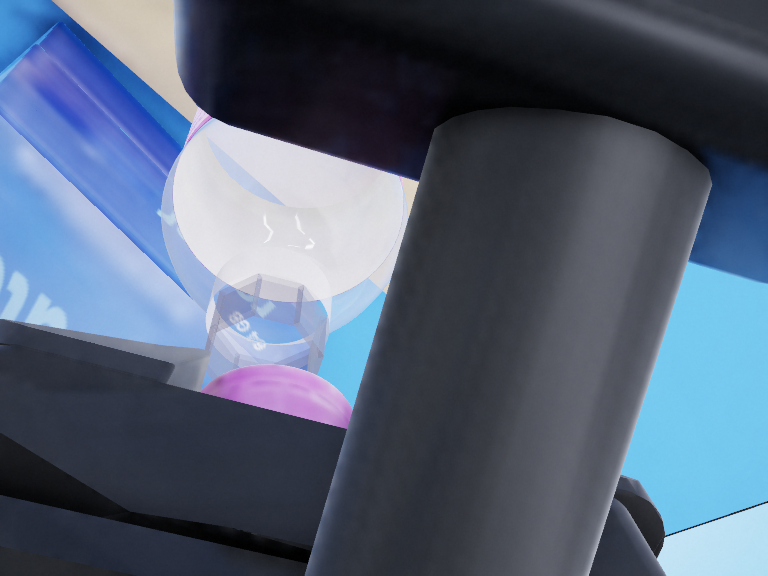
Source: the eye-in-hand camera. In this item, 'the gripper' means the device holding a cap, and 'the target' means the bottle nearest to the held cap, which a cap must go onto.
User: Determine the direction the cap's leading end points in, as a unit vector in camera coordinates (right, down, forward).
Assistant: [0.00, -0.60, 0.80]

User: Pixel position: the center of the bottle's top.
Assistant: (262, 360)

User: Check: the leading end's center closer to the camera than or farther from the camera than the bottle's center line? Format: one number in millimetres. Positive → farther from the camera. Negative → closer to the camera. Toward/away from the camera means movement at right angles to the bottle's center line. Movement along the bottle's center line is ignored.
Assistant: -2.2

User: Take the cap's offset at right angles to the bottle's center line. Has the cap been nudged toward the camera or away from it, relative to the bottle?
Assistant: Toward it

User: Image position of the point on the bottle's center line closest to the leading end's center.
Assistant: (250, 431)

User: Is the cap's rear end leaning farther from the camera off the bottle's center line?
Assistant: Yes

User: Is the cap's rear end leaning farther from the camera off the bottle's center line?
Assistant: Yes

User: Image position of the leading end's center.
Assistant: (273, 425)

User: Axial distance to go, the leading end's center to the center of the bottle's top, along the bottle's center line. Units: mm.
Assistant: 20.7 mm

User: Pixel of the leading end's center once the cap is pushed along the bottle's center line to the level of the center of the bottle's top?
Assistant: (283, 354)
